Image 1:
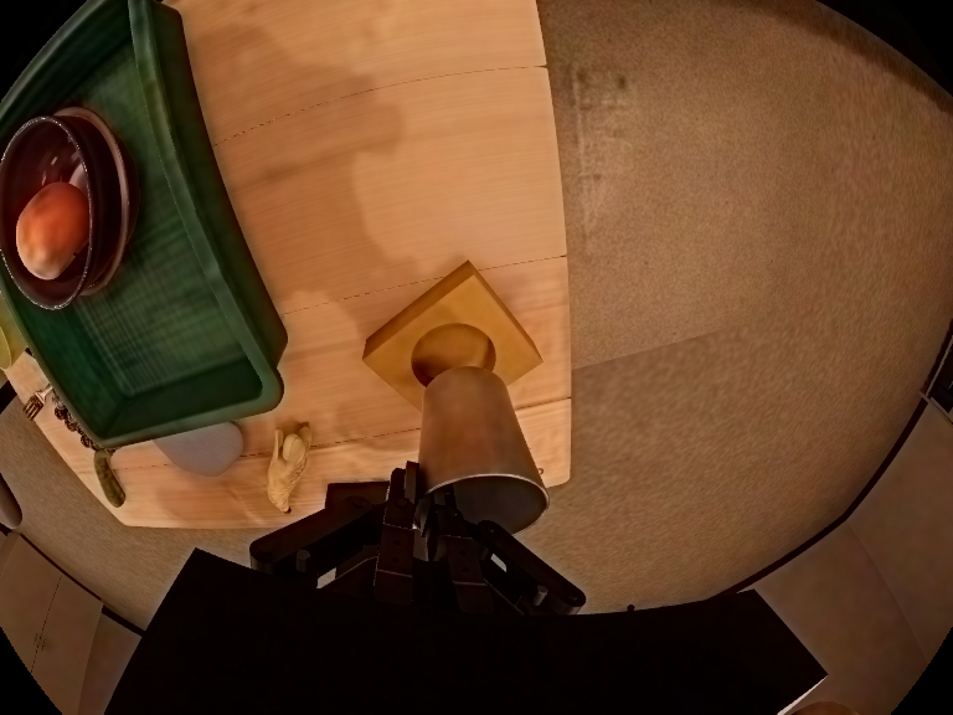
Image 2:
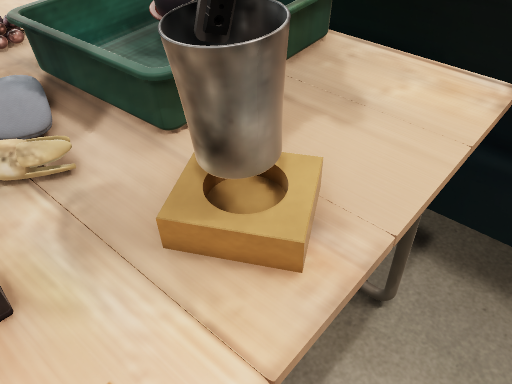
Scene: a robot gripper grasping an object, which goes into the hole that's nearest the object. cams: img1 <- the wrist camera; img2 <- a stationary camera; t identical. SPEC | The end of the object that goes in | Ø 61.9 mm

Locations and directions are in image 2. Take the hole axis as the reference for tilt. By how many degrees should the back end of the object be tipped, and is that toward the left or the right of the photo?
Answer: 3°, toward the right.

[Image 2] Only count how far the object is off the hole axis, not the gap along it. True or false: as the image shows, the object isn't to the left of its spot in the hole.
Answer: False

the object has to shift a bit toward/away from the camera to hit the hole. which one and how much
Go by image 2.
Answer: away, 9 mm
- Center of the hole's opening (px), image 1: (453, 361)
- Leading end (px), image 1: (465, 398)
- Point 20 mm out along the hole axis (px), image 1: (456, 376)
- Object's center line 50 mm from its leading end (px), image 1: (472, 452)
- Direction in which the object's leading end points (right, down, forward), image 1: [-0.11, -0.58, 0.81]
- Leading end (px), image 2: (239, 152)
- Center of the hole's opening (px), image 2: (245, 183)
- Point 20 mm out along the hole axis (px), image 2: (244, 163)
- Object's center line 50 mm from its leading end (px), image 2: (231, 89)
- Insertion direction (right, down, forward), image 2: [0.03, 0.74, 0.67]
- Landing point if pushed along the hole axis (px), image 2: (241, 191)
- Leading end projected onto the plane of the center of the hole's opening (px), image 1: (460, 368)

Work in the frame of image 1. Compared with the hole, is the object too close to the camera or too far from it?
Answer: Too far

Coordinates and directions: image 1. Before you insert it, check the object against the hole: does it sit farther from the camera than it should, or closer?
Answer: Farther
